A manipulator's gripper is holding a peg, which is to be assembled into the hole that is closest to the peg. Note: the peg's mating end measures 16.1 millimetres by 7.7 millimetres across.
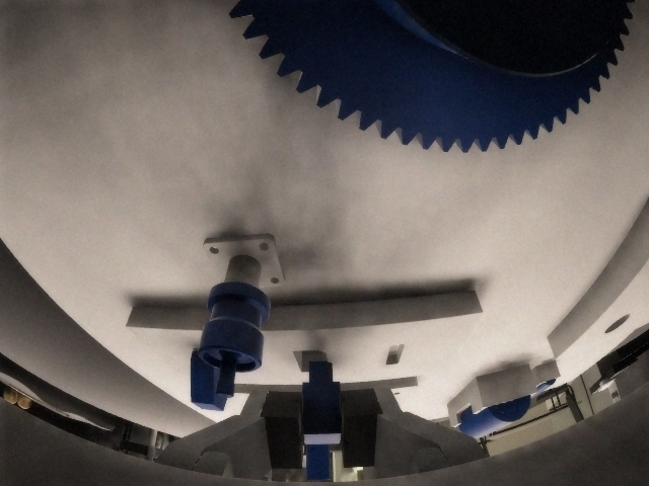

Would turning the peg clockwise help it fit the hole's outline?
No.

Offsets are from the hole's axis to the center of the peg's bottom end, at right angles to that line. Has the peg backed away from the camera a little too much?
Yes

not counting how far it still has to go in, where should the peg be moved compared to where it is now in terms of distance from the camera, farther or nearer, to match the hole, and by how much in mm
nearer, 2.8 mm

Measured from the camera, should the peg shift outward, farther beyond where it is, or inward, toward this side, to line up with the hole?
Inward

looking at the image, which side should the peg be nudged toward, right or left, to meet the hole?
left

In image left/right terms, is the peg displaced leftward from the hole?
No
